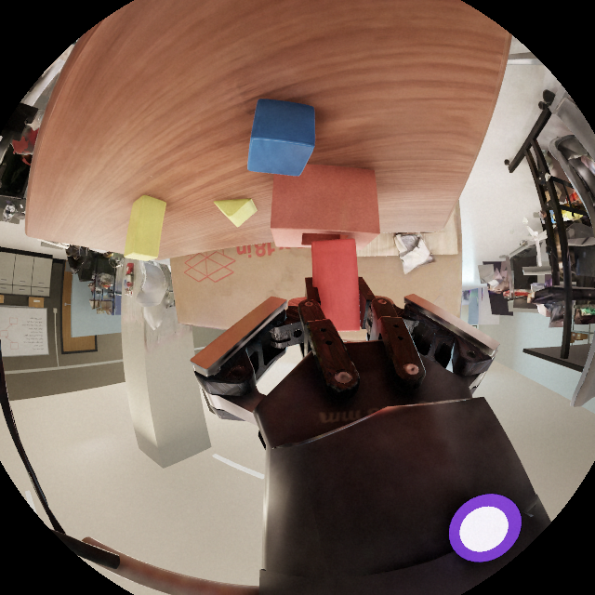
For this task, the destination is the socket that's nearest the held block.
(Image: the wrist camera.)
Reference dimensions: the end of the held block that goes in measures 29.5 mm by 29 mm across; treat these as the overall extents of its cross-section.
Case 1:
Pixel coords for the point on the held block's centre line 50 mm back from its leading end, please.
(337, 315)

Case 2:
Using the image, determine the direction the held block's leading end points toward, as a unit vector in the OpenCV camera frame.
[-0.03, -1.00, 0.05]

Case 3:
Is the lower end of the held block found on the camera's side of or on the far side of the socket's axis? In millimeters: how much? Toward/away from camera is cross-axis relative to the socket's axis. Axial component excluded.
Unclear from this view: somewhere between 15 mm to the camera's side and 3 mm to the camera's side. I'd look again from closer, or from another side.

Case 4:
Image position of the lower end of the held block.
(334, 244)

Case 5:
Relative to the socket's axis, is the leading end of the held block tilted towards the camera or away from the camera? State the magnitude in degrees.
0 degrees

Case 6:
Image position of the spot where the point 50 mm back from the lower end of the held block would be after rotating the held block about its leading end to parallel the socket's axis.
(333, 315)

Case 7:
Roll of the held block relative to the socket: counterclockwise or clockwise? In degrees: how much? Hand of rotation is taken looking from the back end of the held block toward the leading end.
Counterclockwise, 13 degrees

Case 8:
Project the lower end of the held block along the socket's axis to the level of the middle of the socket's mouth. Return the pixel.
(334, 236)

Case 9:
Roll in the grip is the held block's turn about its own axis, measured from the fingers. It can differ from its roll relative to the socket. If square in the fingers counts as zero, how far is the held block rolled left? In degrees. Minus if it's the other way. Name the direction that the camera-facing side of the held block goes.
13

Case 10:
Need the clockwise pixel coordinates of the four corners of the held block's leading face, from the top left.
(310, 240), (355, 237), (354, 248), (316, 250)

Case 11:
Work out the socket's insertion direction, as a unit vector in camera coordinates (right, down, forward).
[0.03, -1.00, 0.04]

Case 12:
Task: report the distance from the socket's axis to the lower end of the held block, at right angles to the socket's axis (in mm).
13 mm

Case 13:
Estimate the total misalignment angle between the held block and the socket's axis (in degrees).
3 degrees
